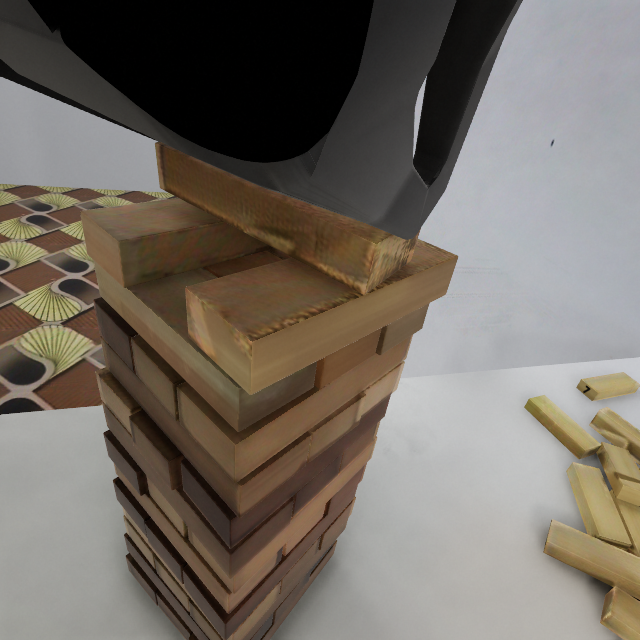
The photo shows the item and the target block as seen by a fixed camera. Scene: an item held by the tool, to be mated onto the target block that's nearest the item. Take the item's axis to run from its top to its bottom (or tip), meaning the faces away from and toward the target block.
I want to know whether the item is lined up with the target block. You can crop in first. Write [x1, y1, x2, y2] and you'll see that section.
[120, 90, 470, 440]
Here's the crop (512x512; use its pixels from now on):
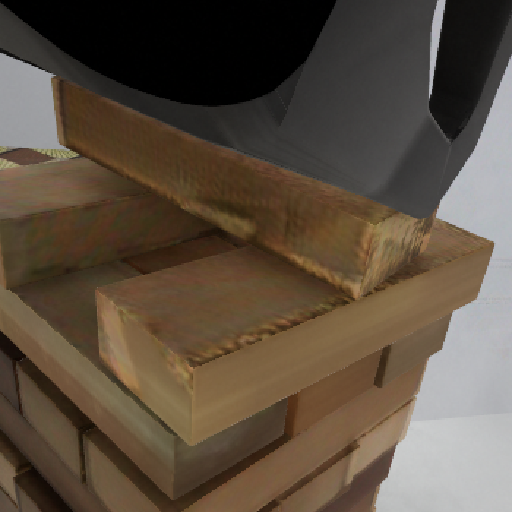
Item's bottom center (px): (230, 194)
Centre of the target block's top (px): (218, 272)
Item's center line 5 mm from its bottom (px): (232, 168)
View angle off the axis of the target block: 62 degrees
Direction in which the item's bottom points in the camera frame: [-0.14, 0.78, 0.61]
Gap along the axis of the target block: 15.5 mm
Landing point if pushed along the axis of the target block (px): (224, 270)
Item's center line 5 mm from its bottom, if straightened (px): (232, 167)

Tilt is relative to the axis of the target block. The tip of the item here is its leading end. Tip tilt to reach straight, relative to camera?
5° toward the camera.

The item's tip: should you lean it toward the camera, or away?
toward

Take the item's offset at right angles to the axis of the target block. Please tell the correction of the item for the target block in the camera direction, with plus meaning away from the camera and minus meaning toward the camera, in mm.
-0.9 mm

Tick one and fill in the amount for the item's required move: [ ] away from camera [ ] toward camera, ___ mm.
Toward camera, 0.9 mm

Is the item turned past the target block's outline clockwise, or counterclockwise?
counterclockwise

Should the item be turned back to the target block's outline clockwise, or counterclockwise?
clockwise
